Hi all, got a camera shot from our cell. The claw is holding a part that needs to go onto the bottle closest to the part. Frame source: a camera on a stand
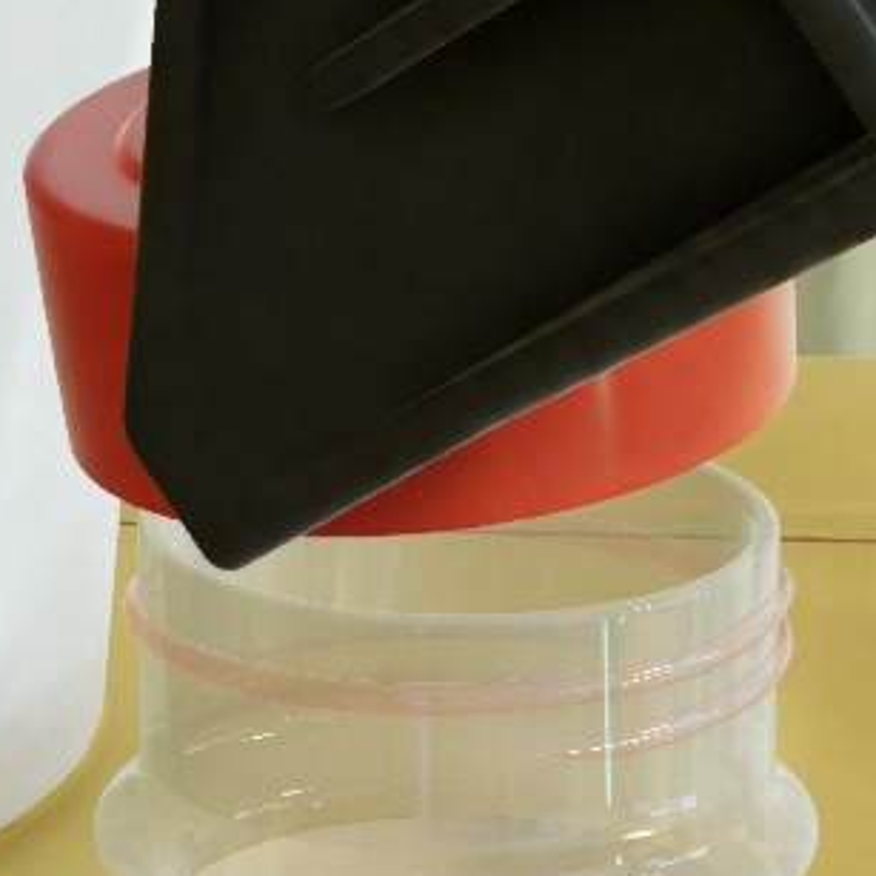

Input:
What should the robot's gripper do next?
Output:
Swing the part's top 6° right and 3° to the far side, pivoting on its lower end. Shift the part 2 mm right and 10 mm to the near side. Then slide it straight on.
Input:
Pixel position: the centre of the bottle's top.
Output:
(459, 514)
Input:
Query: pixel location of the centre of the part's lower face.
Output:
(433, 401)
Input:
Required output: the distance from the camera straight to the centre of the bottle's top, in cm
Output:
47.2 cm
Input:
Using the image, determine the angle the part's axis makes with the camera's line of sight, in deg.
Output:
70
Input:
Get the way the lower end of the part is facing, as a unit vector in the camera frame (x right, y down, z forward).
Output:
[0.09, 0.92, 0.37]
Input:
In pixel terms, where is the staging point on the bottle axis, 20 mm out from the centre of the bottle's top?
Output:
(461, 234)
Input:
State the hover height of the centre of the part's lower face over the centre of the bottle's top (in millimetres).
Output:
5
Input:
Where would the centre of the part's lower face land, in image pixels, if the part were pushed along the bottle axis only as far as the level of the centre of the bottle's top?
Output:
(433, 471)
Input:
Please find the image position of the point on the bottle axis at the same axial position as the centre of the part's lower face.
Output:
(460, 443)
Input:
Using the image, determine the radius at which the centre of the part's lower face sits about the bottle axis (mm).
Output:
10
